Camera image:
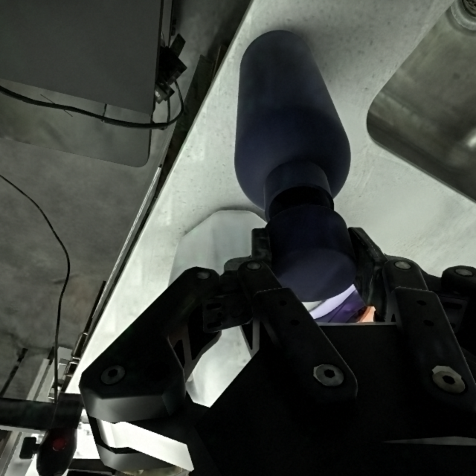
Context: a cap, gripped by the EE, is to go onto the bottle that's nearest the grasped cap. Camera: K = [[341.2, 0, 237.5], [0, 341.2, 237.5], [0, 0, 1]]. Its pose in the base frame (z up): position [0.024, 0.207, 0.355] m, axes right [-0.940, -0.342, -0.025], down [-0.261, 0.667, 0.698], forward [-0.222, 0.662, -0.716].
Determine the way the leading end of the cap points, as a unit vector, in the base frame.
[0.03, -0.05, -1.00]
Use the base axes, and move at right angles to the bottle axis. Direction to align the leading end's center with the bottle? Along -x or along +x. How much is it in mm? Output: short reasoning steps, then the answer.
Move right ≈ -0.5 mm, along [-0.83, -0.56, 0.00]
Move to the far side ≈ -4.0 mm, along [-0.56, 0.83, 0.00]
x: -0.5 × -0.83 + -4.0 × -0.56 = 2.7 mm
So: +x, 2.7 mm
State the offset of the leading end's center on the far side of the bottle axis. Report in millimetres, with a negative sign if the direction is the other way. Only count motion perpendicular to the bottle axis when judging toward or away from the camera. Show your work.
Leading end at [303, 234], bottle at [299, 211]
Gap along the axis ≈ 14.2 mm
Pushed straight on, it lands at [300, 216]
Its miss has a component of 5.6 px to the far side
Scale that way ≈ 1.41 px/mm
Offset = 5.6 / 1.41 = 4.0 mm
So: +4.0
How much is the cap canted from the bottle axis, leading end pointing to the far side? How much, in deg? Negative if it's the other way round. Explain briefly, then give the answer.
If it were straight, the cap would be seen about 44° from end-on
It's seen about 48° from end-on
Its back end leans 48 - 44 = 4° to the far side, so its leading end points to the near side
So: -4
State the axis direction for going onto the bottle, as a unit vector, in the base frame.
[0.00, 0.00, -1.00]
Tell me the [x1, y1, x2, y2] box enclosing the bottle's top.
[265, 182, 333, 235]
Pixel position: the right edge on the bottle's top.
[334, 205]
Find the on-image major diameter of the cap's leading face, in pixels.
85 px
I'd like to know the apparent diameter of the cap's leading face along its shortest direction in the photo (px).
56 px
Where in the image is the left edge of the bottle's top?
[265, 217]
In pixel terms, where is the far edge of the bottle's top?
[303, 235]
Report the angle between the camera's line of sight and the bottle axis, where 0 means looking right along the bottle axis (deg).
40°
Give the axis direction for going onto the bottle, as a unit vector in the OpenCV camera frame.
[0.02, -0.70, 0.72]
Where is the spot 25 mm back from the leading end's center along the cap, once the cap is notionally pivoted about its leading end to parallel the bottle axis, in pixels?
[310, 272]
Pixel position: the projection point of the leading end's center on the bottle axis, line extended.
[302, 229]
